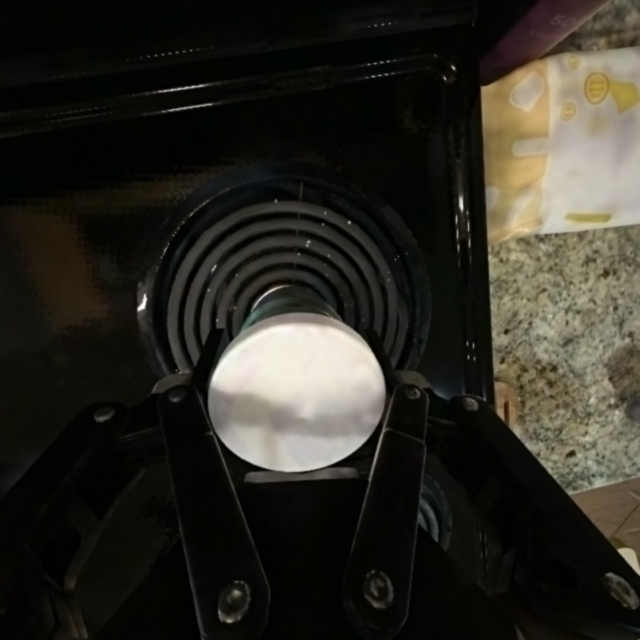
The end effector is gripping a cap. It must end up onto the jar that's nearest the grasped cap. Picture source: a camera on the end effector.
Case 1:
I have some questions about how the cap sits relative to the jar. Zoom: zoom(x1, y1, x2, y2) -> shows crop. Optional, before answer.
zoom(150, 190, 440, 480)
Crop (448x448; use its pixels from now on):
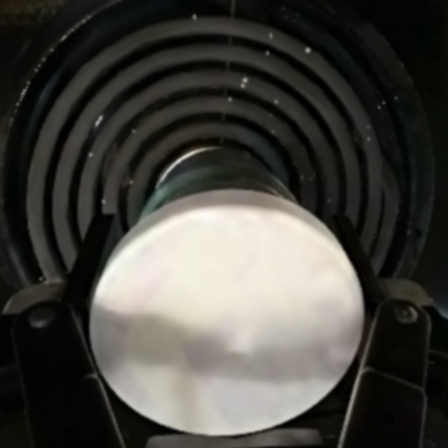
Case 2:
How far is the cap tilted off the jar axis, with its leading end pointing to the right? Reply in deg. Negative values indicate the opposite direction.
+1.7
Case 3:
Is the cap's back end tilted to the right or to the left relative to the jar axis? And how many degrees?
Left, 1.7°
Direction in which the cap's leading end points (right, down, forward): [-0.08, -0.35, 0.93]
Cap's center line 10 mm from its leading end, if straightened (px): [230, 326]
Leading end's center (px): [228, 307]
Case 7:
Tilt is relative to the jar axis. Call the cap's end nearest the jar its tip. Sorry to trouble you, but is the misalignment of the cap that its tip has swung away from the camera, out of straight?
No
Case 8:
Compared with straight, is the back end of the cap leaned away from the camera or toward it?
Away from the camera
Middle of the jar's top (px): [224, 267]
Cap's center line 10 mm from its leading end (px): [229, 331]
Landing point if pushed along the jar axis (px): [225, 266]
